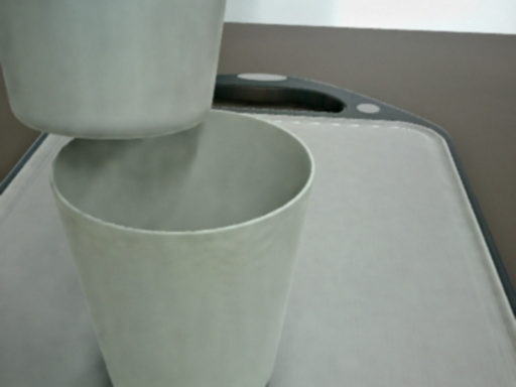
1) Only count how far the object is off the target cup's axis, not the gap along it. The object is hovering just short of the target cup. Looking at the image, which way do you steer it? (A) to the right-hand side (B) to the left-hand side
A
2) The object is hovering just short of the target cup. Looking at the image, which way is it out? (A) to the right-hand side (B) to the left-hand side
B
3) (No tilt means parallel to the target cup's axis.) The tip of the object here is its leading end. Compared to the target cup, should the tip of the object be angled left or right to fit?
Right.
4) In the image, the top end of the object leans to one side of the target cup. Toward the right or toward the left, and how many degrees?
Toward the right, 4°
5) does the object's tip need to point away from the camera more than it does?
yes
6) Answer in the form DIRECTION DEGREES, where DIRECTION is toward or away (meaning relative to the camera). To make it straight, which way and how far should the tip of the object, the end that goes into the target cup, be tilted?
away 12
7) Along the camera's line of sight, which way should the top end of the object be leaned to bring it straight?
Toward the camera
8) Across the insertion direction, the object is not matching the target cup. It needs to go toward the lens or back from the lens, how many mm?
Toward the lens, 14 mm.
